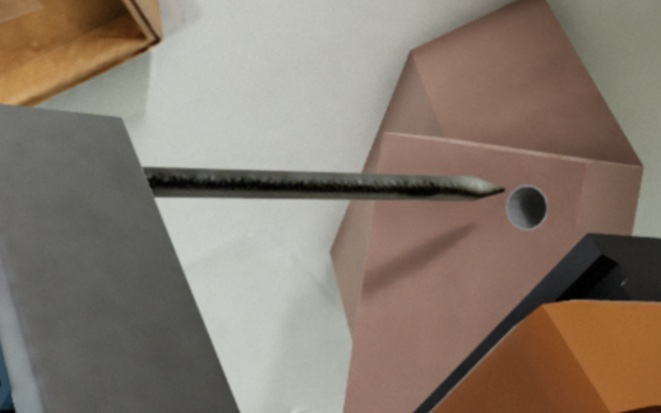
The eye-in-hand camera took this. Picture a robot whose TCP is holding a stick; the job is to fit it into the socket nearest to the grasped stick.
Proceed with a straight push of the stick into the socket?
No. Tilt the stick's tail end 12 degrees towards the camera, pivoting on its leading end. Shift the stick 0.0033 m down in the image. Then push it straight in.
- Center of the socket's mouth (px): (526, 207)
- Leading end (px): (503, 189)
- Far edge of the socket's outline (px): (507, 207)
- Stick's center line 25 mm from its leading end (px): (403, 187)
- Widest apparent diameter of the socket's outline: 42 px
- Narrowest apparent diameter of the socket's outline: 38 px
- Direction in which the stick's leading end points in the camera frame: [0.84, 0.00, 0.55]
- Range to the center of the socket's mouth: 22.5 cm
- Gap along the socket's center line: 0.0093 m
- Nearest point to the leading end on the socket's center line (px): (501, 207)
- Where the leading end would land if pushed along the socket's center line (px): (528, 190)
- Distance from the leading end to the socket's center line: 0.0033 m
